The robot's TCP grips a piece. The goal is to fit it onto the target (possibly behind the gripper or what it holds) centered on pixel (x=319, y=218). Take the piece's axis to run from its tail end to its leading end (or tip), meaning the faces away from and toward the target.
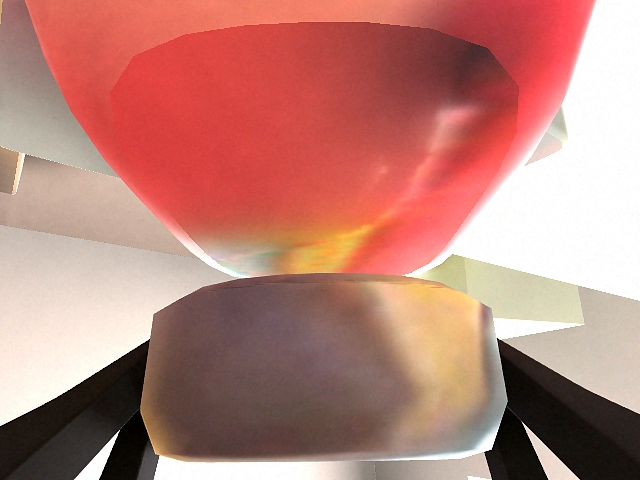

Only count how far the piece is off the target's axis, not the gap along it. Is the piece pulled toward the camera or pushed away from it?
pushed
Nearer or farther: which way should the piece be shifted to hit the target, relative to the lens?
Nearer
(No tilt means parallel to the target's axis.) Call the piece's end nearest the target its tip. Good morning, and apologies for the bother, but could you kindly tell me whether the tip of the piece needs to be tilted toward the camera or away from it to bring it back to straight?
Toward
